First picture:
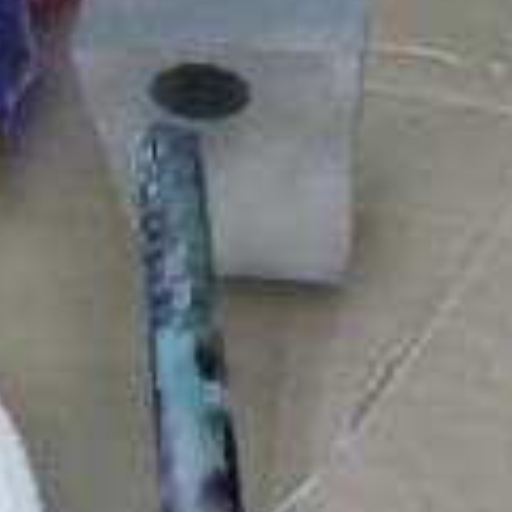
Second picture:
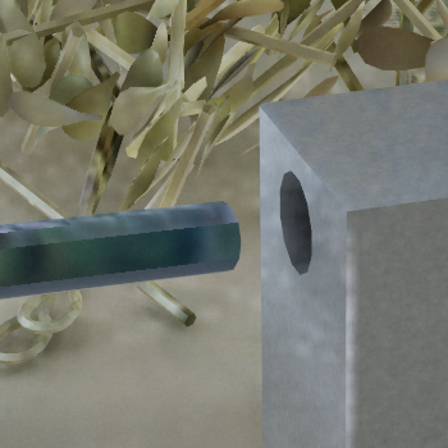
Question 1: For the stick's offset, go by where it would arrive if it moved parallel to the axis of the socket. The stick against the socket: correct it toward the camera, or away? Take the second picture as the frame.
toward the camera
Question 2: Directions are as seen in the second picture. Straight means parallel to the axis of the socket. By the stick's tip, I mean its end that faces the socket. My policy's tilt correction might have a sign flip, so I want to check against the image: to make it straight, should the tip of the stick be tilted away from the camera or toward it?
The tip should be tilted toward the camera.
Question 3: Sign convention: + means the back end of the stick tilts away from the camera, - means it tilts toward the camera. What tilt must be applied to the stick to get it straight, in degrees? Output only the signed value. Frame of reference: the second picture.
+12.9
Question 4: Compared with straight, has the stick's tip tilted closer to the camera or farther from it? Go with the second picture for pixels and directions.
Farther from the camera.
